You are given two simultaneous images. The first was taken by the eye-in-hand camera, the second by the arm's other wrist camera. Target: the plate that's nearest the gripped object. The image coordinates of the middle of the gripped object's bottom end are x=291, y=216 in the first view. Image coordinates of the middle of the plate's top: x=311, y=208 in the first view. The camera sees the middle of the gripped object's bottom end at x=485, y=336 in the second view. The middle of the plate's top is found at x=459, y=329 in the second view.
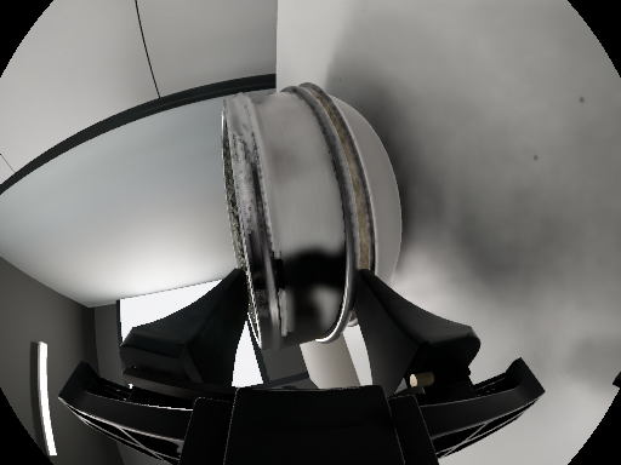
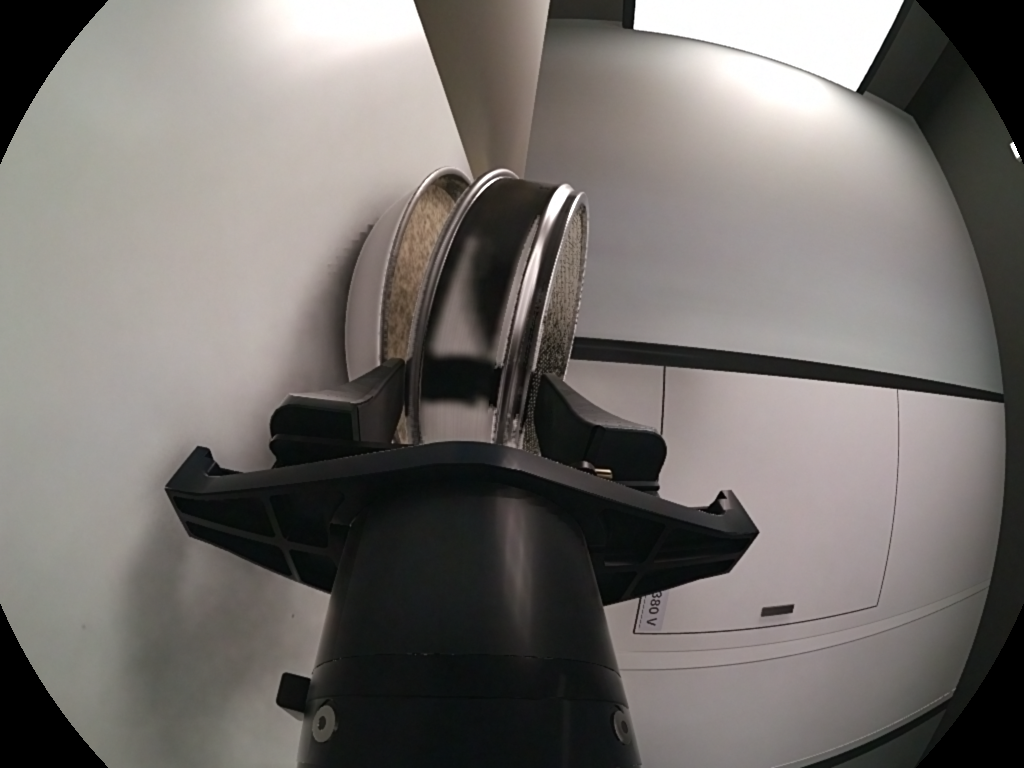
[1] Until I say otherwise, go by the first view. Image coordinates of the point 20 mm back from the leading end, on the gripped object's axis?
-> x=268, y=220
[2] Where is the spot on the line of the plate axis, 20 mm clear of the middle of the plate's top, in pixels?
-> x=290, y=212
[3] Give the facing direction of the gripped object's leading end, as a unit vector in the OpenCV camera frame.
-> [0.92, -0.16, 0.35]
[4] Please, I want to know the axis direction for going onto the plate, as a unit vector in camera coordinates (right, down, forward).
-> [0.95, -0.21, 0.21]
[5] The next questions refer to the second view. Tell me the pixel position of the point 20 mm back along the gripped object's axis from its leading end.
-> x=514, y=342
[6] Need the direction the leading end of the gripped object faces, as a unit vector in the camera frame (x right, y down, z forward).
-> [-0.96, -0.22, 0.20]
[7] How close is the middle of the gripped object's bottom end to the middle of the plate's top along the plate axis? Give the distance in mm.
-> 21 mm
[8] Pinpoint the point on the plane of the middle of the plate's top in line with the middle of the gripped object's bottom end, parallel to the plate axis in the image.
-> x=453, y=334
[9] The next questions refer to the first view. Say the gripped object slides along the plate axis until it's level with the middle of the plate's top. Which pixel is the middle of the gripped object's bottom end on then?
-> x=315, y=211
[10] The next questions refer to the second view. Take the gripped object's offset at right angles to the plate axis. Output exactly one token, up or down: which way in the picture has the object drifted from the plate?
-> down
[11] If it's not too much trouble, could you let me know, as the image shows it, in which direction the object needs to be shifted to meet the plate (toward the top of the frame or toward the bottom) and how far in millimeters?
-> Toward the top of the frame, 4 mm
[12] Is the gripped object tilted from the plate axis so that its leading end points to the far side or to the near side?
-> Far side
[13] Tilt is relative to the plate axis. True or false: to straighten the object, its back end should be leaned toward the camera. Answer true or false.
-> false
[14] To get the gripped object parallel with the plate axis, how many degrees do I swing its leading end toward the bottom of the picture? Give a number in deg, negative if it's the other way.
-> +7
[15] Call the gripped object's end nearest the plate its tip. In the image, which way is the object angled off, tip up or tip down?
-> Tip up
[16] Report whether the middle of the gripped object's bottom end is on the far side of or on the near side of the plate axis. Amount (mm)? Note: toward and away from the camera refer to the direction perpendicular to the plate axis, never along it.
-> 11 mm to the near side
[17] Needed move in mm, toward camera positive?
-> -11 mm
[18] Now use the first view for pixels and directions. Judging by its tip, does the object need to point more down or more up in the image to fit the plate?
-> up
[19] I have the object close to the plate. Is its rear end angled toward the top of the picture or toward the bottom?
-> Top
